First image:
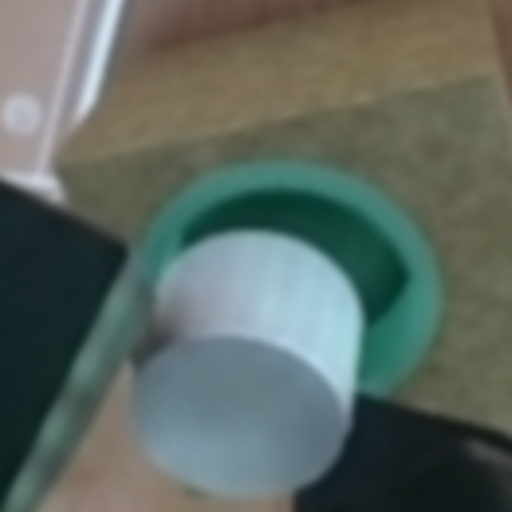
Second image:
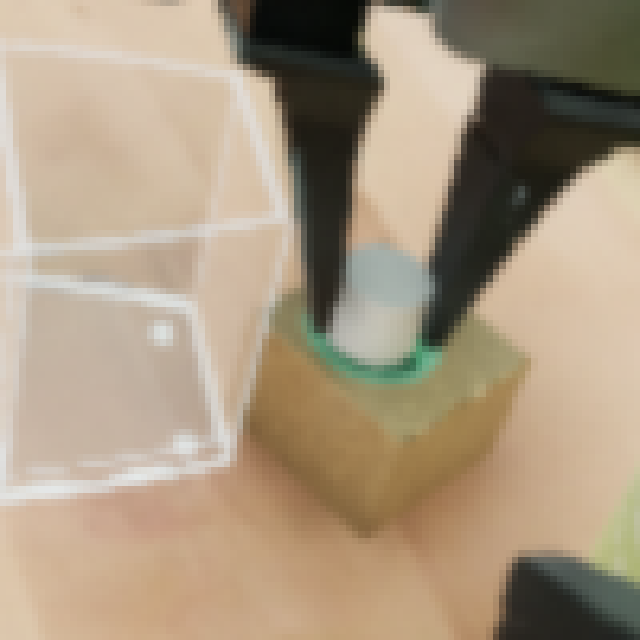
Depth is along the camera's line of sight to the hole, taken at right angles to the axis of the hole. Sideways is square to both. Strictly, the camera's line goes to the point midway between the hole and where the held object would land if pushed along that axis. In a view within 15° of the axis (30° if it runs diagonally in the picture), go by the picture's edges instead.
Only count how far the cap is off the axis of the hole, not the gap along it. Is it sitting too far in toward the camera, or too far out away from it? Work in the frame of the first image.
Too far out away from it
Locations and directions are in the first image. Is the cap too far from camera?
Yes
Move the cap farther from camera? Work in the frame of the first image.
No
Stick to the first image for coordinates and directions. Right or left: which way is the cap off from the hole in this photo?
It's off to the left.
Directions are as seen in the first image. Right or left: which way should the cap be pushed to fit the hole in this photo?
It should be pushed to the right.
